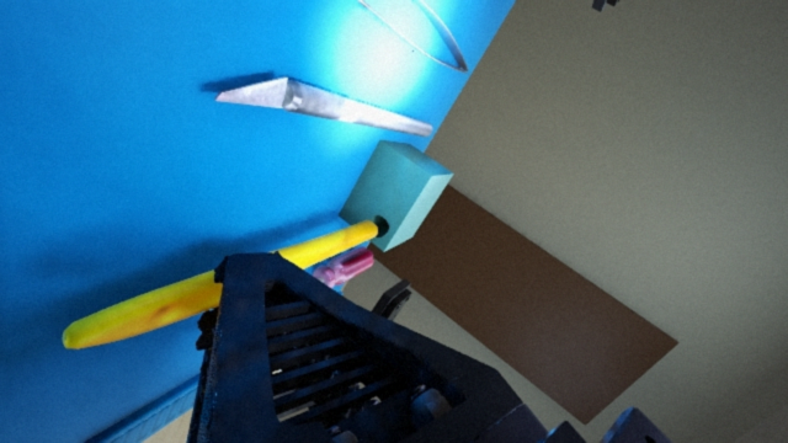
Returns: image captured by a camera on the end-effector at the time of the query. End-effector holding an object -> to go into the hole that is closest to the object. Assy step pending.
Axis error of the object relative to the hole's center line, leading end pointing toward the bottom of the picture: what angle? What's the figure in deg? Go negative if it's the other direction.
-1

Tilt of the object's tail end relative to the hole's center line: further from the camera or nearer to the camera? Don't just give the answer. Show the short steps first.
If it were straight, the object would be seen about 28° from end-on
It's seen about 39° from end-on
Its tail end leans 39 - 28 = 11° further from the camera, so its leading end points nearer to the camera
So: Further

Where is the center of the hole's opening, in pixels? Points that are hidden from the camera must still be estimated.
[378, 226]

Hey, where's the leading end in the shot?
[372, 227]

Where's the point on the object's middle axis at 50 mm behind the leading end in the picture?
[289, 259]

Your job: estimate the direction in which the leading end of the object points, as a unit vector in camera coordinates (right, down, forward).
[0.54, -0.21, 0.82]

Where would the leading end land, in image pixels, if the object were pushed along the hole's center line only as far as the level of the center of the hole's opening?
[378, 225]

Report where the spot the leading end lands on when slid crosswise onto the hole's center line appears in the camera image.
[372, 228]
